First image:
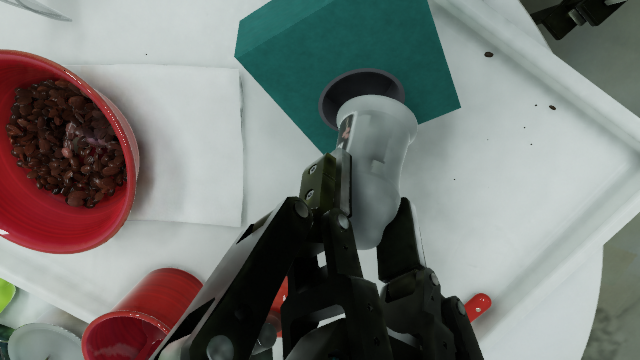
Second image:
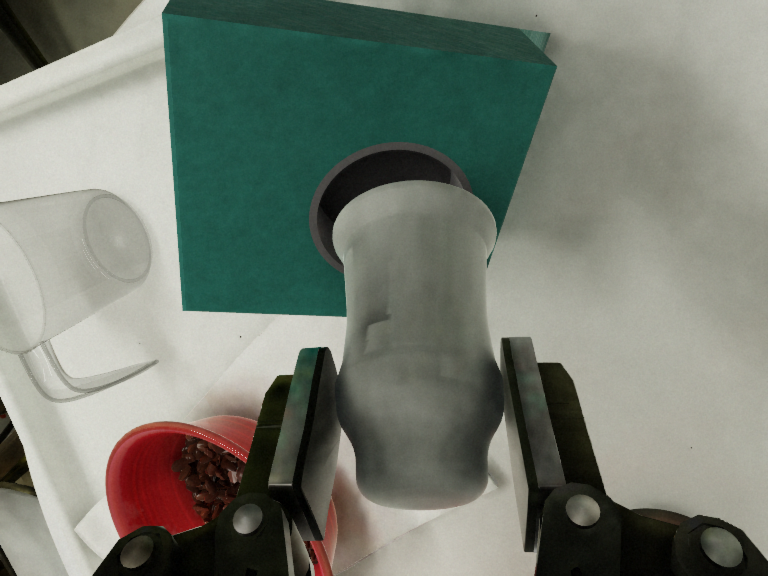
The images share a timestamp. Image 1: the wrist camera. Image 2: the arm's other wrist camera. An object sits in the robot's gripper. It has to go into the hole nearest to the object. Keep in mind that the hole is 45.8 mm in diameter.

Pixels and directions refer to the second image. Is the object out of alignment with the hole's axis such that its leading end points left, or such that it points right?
Right

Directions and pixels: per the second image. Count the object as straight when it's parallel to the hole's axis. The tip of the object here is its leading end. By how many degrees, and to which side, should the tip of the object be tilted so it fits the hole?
11° to the left

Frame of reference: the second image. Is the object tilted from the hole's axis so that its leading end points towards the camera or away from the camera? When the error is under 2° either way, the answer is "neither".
Towards

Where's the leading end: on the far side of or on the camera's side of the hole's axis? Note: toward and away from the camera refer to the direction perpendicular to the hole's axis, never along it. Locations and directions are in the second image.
Camera's side

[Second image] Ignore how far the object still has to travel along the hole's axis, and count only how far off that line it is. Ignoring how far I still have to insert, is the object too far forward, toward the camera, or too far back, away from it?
It's too far forward.
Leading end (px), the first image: [376, 123]
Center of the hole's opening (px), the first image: [361, 104]
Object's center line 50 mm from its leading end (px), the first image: [358, 201]
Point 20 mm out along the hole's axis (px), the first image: [365, 129]
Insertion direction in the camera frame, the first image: [-0.05, -0.81, 0.59]
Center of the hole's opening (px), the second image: [392, 219]
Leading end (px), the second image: [413, 234]
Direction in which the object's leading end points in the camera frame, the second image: [0.00, -0.84, 0.54]
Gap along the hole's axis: 16.6 mm
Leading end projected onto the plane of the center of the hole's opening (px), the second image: [404, 203]
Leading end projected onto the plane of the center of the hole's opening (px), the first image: [372, 103]

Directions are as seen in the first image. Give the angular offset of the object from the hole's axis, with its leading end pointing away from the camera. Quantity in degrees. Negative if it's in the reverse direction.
-1
